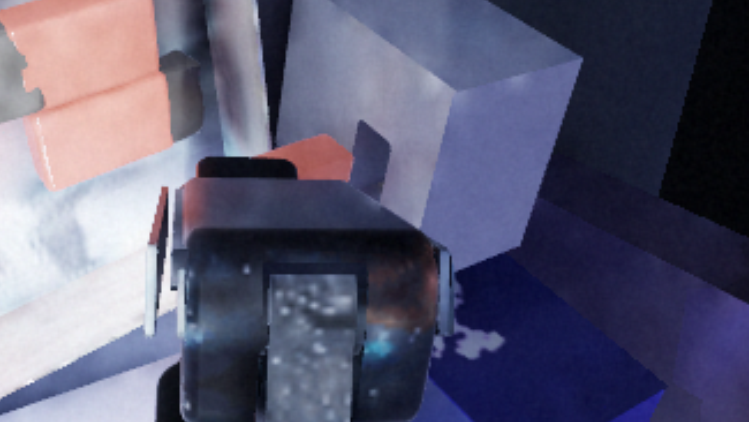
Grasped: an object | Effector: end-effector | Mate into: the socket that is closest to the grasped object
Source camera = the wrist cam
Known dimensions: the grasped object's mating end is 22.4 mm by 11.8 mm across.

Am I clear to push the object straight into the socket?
Not yet. Swing the object's rear end 3 degrees toward the top of the picture and 3 degrees away from the viewer, pivoting on its leading end. Shift the object 3.7 mm away from the viewer. Then guide it straight in.
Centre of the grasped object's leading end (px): (335, 179)
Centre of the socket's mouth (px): (367, 170)
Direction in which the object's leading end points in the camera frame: [0.79, -0.27, 0.54]
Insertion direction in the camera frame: [0.83, -0.24, 0.50]
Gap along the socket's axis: 12.4 mm
